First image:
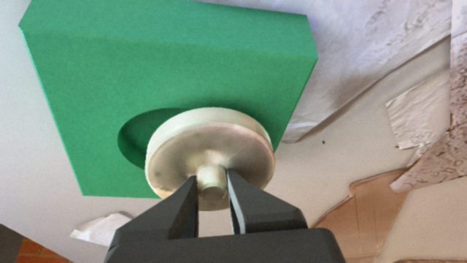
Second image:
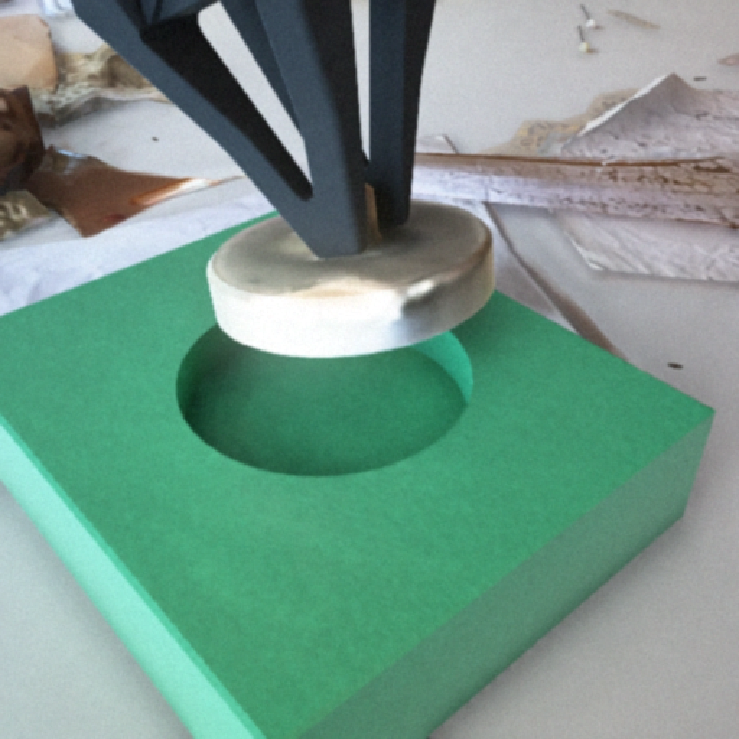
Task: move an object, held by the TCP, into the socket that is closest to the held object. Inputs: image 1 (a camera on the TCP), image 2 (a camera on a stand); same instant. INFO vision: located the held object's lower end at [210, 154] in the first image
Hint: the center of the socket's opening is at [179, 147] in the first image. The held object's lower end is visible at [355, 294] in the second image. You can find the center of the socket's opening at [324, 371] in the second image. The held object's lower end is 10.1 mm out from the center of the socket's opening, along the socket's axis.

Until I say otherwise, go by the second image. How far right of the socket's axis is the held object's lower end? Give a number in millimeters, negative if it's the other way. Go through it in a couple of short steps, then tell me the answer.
Leading end at [355, 294], socket at [324, 371]
Gap along the axis ≈ 10.1 mm
Pushed straight in, it lands at [355, 328]
Its miss has a component of 32.1 px right
Scale that way ≈ 4.04 px/mm
Offset = 32.1 / 4.04 = 7.9 mm
Answer: +7.9

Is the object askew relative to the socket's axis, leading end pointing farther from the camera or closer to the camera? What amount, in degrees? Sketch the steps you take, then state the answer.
Leading end at [355, 294]
10 mm back along its center line: [350, 257]
If it were straight, that would be at [354, 260]
The difference has a component of 3.6 px farther from the camera
At about 2.12 px/mm, that's 3.6 / 2.12 = 1.7 mm
Its rear end leans asin(1.7 / 10) = 10° that way, so its leading end points closer to the camera
Answer: 10° closer

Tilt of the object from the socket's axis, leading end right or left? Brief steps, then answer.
Leading end at [355, 294]
10 mm back along its center line: [350, 257]
If it were straight, that would be at [354, 260]
The difference has a component of 4.1 px left
At about 4.12 px/mm, that's 4.1 / 4.12 = 1.0 mm
Its rear end leans asin(1.0 / 10) = 6° that way, so its leading end points right
Answer: Right

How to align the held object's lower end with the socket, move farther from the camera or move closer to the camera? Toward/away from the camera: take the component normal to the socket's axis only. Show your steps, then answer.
The second image: leading end at [355, 294], socket at [324, 371]
The first image: leading end at [210, 154], socket at [179, 147]
Let g be the gap along the axis, d the offset away from the second image's camera, and s the offset to the right in the second image
s ≈ 7.9 mm
In the second image it looks 18.7 mm out along the axis: 0.79 g + 0.62 d - 0.01 s = 18.7
In the first image it looks 3.3 mm out along the axis: 0.82 g - 0.44 d + 0.36 s = 3.3
Solving: g = 10.0 mm, d = 17.6 mm
Answer: Closer
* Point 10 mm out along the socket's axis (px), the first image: [178, 161]
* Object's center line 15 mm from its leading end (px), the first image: [211, 175]
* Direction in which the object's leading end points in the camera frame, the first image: [-0.10, -0.66, 0.74]
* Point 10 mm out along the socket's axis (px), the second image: [323, 337]
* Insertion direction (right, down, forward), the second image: [0.01, 0.79, 0.61]
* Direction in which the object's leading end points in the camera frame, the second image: [0.11, 0.88, 0.47]
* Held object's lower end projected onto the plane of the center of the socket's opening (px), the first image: [210, 140]
